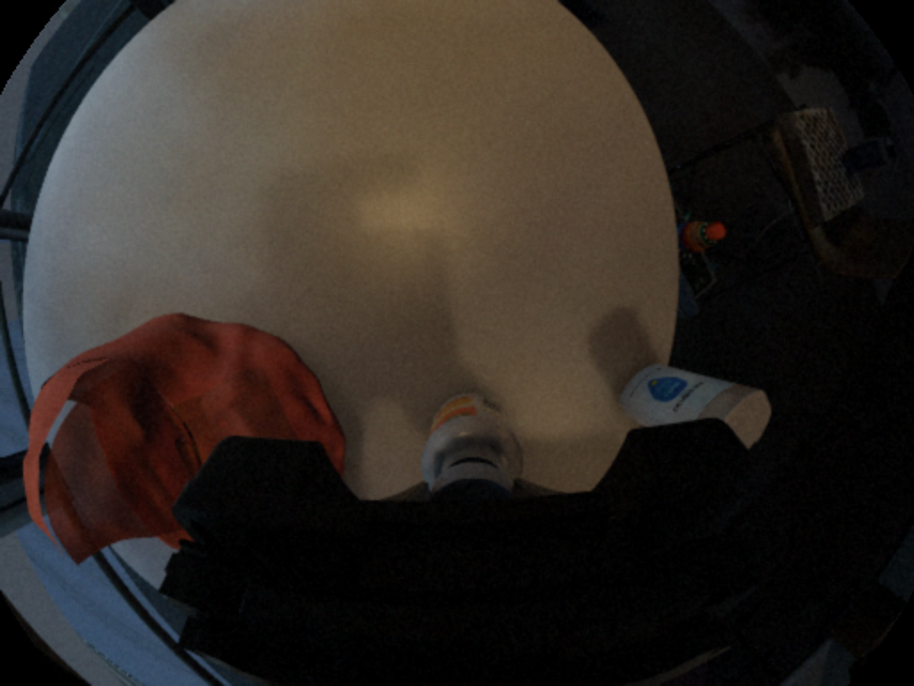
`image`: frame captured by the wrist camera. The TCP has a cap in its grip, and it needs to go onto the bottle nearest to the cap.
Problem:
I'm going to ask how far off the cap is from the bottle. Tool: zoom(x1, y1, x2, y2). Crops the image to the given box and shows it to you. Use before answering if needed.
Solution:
zoom(380, 420, 560, 600)
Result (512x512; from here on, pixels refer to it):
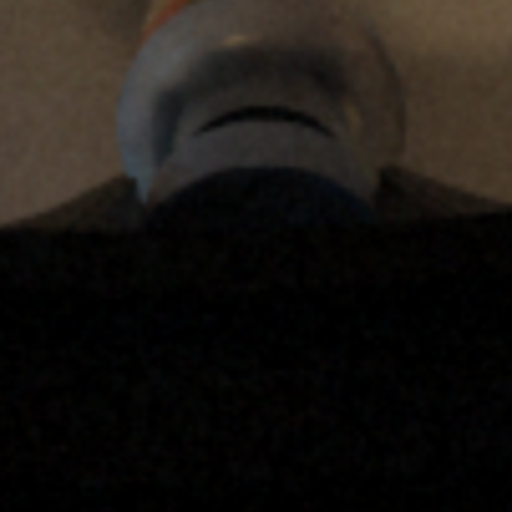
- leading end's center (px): (261, 217)
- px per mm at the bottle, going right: 5.9
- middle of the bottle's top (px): (263, 188)
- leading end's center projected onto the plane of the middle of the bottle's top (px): (261, 201)

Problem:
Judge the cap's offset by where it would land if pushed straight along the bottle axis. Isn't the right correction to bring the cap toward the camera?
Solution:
Yes
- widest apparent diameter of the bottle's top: 183 px
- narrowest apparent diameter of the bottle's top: 157 px
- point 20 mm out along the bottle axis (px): (264, 245)
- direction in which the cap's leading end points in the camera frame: [0.03, -0.19, 0.98]

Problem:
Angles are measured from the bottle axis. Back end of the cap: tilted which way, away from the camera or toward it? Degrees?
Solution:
Away from the camera, 7°

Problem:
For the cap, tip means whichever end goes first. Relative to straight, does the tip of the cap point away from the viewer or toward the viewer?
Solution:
toward
